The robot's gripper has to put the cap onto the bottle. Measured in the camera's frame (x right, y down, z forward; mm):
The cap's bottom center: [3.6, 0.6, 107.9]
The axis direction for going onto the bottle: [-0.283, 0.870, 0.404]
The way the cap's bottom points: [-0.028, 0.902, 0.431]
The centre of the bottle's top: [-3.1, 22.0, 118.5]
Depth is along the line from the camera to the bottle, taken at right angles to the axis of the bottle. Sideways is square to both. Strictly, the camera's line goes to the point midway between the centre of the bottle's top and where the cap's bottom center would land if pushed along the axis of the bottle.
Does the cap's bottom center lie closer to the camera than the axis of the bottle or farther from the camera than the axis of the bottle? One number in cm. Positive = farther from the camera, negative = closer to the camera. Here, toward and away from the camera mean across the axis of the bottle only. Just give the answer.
-0.06
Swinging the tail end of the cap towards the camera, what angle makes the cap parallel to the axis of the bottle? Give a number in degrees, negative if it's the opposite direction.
-3.2
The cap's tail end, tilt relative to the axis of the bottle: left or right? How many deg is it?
Left, 14.5°
